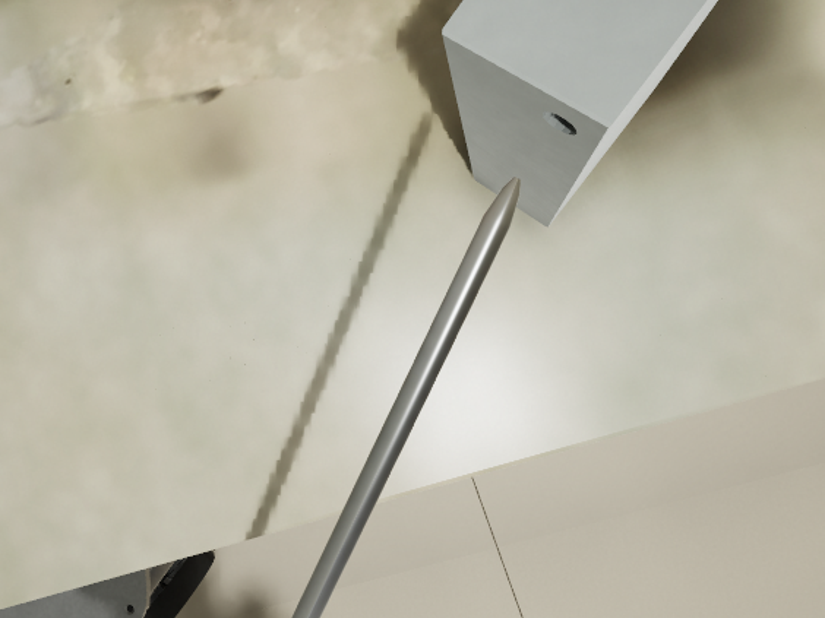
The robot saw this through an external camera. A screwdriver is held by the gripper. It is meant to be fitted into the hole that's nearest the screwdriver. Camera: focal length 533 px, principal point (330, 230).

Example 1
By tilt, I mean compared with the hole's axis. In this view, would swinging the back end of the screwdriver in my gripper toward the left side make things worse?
No
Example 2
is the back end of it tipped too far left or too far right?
right
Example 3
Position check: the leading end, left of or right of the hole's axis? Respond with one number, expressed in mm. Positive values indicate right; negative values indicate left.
-0.1
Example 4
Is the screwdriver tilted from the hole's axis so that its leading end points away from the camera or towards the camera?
towards
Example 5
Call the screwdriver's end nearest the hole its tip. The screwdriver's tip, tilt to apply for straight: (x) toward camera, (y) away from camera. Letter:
y
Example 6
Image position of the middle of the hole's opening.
(559, 123)
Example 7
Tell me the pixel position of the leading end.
(517, 178)
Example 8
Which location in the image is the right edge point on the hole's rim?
(576, 134)
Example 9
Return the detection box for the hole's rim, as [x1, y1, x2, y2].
[541, 111, 577, 135]
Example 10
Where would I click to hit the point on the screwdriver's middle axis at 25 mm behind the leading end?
(441, 334)
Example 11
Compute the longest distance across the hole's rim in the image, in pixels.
40 px
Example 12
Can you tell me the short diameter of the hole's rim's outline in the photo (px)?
13 px
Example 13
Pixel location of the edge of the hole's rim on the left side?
(542, 112)
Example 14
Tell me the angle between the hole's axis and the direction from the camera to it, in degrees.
72.4 degrees
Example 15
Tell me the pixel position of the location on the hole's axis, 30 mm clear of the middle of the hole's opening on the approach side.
(428, 296)
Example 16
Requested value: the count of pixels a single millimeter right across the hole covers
7.4
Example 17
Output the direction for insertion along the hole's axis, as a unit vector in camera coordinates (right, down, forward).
[0.59, -0.81, -0.08]
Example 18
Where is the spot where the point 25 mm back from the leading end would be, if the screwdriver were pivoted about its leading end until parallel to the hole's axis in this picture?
(409, 320)
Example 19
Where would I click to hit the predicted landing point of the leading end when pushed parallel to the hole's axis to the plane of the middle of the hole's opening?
(558, 123)
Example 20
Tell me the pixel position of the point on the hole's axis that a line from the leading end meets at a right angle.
(517, 178)
